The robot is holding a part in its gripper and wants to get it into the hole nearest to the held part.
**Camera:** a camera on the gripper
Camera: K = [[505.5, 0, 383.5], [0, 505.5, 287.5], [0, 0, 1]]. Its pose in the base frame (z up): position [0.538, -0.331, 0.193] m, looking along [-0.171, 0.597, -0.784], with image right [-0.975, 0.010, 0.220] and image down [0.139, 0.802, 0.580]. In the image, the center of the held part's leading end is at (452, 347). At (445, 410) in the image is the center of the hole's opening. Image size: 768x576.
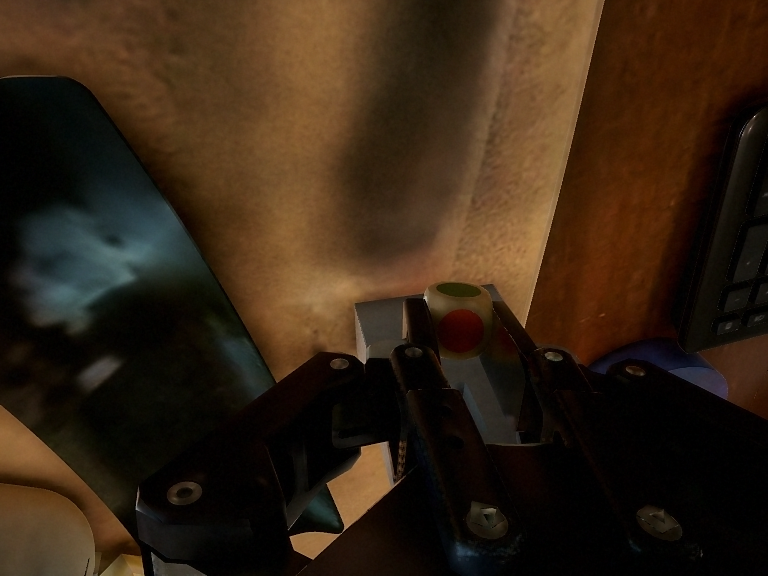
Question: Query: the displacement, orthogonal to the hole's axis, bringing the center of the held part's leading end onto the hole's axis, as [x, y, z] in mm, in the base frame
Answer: [2.2, 0.0, 4.7]

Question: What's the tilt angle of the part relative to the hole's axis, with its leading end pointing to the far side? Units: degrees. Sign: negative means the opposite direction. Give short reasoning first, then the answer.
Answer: If it were straight, the part would be seen about 47° from end-on
It's seen about 66° from end-on
Its tail end leans 66 - 47 = 19° to the far side, so its leading end points to the near side
Answer: -19

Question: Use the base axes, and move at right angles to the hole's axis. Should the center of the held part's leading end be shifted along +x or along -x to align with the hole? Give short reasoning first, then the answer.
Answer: Move right ≈ -0.2 mm, along [-0.92, 0.00, 0.39]
Move to the far side ≈ -5.1 mm, along [-0.39, 0.00, -0.92]
x: -0.2 × -0.92 + -5.1 × -0.39 = 2.2 mm
Answer: +x

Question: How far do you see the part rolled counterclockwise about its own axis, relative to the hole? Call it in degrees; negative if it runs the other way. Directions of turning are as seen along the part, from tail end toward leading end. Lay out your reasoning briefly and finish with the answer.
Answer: Across its leading end, its midline runs from (422, 346) to (482, 348)
Matched to the hole, that would run from (423, 348) to (480, 346)
So it's rolled about 11° clockwise
Answer: -11

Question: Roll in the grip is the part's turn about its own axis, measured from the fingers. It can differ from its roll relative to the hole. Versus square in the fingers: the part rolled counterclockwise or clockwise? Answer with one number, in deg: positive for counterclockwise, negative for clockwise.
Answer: -1

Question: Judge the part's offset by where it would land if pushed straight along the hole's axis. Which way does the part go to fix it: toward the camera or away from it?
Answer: Toward the camera, 5.1 mm.

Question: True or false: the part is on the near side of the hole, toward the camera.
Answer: False
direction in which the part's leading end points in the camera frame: [-0.05, 0.95, 0.31]
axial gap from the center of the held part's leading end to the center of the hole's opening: 27.0 mm
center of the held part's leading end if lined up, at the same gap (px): (450, 357)
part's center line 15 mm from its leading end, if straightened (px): (455, 313)
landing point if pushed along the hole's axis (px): (447, 400)
